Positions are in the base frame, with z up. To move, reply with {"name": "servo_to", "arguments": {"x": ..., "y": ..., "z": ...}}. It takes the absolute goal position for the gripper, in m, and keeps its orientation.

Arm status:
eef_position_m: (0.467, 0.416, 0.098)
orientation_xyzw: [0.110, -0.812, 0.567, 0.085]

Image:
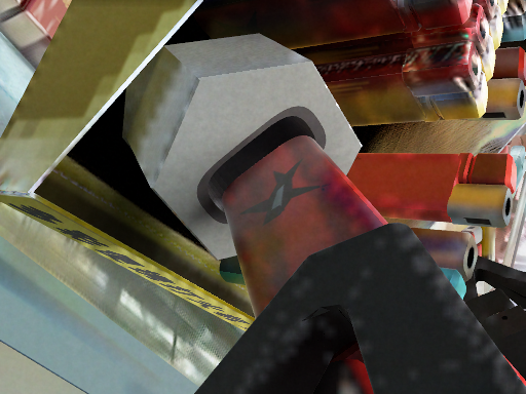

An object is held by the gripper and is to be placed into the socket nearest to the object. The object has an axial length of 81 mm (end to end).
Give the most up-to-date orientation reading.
[0.110, -0.812, 0.567, 0.085]
